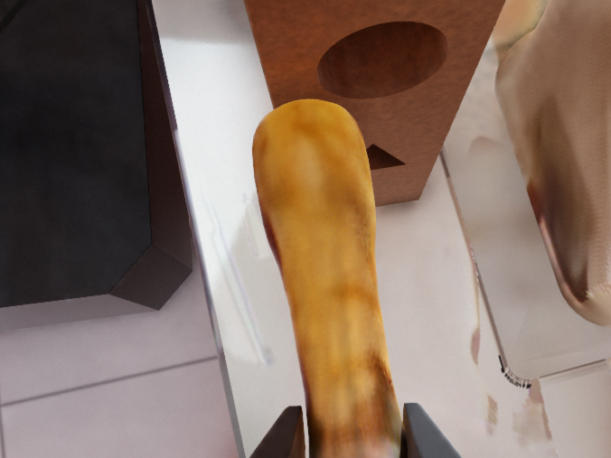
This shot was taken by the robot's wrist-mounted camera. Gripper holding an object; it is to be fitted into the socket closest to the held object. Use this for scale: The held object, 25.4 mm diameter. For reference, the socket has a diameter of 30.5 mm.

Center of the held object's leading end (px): x=302, y=114
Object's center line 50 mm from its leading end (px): x=338, y=328
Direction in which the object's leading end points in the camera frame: [-0.17, -0.95, 0.26]
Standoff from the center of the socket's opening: 0.72 cm
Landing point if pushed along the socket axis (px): x=297, y=85
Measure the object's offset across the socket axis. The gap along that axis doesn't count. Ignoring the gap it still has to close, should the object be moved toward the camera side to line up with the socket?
Yes
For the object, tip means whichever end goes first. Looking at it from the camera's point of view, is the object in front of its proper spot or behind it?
behind
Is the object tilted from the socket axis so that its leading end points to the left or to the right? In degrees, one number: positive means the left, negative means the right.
0
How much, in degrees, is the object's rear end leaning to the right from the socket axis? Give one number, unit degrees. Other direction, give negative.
0
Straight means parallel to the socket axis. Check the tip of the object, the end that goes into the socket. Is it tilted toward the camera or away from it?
Away from it
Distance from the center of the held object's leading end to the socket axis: 2.02 cm
